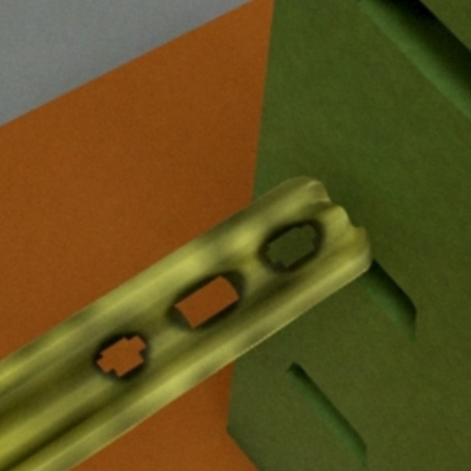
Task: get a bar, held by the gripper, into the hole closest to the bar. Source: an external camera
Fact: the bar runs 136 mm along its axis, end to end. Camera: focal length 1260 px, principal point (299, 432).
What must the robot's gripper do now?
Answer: Shift the bar 7 mm down in the image and 8 mm farther from the camera. Then guide it straight in.
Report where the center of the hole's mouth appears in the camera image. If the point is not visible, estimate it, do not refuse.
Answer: (366, 271)
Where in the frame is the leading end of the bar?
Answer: (342, 210)
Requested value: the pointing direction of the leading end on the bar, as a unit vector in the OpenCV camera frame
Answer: [0.78, -0.55, 0.30]
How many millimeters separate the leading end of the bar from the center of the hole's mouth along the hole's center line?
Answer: 3 mm
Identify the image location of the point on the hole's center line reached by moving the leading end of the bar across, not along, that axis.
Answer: (348, 282)
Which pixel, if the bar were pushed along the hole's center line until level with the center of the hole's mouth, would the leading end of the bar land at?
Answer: (361, 198)
